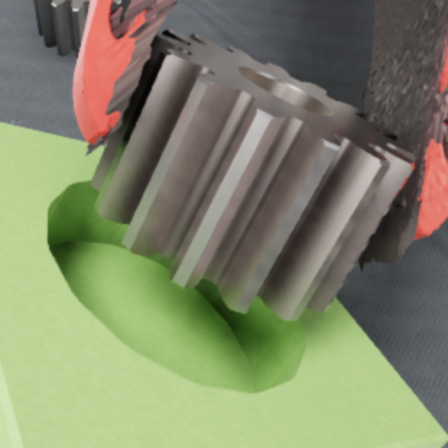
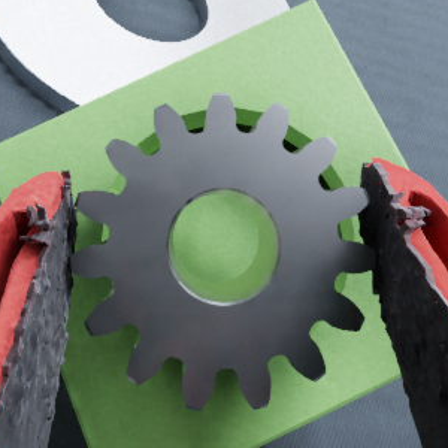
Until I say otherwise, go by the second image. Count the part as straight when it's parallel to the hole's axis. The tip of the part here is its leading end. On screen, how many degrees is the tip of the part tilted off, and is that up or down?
4.0°, up
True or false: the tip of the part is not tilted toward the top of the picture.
False
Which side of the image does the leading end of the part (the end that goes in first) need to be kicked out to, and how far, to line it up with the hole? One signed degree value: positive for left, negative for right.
-4.8°
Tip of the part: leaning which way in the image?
Left
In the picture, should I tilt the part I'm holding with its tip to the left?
No
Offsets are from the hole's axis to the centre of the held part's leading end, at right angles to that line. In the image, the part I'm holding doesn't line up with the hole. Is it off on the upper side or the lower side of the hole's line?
lower
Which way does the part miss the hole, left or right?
left
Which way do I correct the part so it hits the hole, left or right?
right
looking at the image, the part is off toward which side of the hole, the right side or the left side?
the left side
